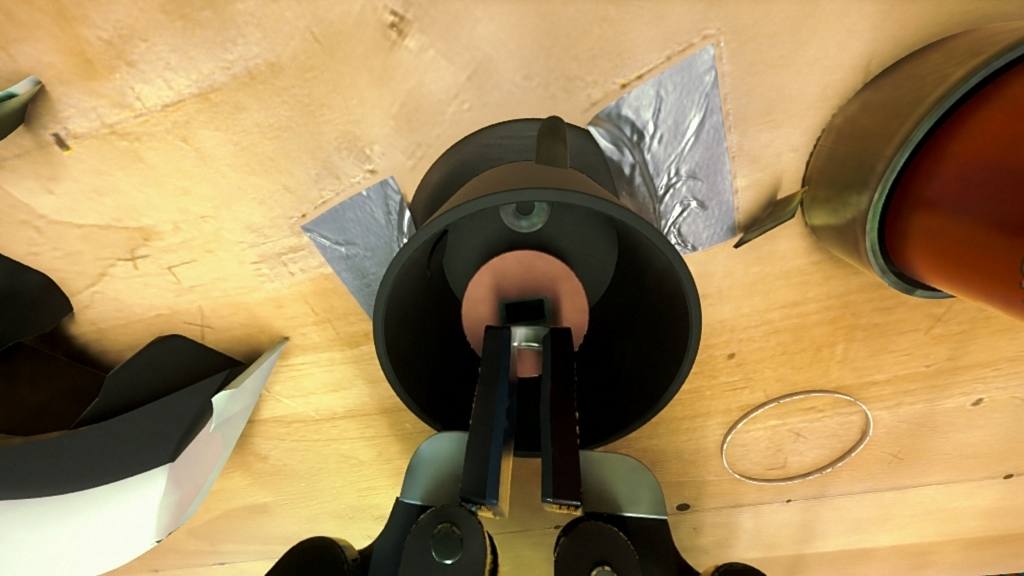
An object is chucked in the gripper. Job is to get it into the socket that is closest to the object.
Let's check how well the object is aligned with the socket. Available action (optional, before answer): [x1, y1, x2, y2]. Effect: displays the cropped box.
[480, 270, 610, 400]
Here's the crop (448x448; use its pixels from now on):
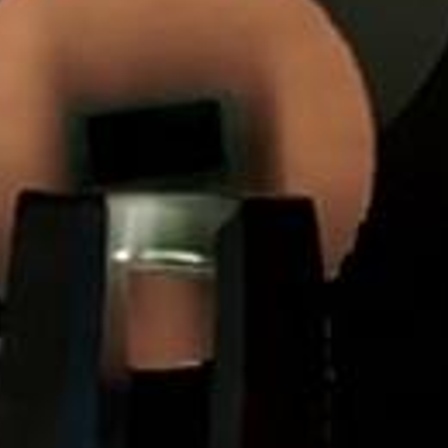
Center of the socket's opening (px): (153, 148)
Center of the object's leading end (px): (184, 249)
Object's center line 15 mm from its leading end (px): (177, 238)
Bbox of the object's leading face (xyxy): [132, 220, 236, 279]
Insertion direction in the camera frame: [0.05, 0.01, 1.00]
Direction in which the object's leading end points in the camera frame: [0.10, 0.22, 0.97]
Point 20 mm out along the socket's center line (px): (151, 167)
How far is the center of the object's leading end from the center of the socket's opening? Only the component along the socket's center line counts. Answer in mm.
Can't tell exactly from nearly end-on: about 1 to 12 mm. A side view would settle it.
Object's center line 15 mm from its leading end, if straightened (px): (188, 282)
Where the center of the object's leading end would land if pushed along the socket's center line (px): (183, 239)
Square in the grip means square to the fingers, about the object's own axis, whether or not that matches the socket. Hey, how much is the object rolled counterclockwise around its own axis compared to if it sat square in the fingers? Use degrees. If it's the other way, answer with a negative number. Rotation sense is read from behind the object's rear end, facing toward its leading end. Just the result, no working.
-2
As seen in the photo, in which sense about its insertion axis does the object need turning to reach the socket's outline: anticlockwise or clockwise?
anticlockwise
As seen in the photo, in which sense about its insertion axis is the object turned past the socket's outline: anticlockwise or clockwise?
clockwise
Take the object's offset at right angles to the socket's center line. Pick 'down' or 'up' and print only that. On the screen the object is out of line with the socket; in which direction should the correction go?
up
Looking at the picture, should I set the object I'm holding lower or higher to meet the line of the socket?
higher
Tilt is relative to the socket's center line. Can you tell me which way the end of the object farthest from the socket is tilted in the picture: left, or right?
Left
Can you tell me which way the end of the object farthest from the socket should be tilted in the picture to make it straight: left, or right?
Right
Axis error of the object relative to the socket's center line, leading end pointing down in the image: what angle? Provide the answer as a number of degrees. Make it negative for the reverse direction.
13
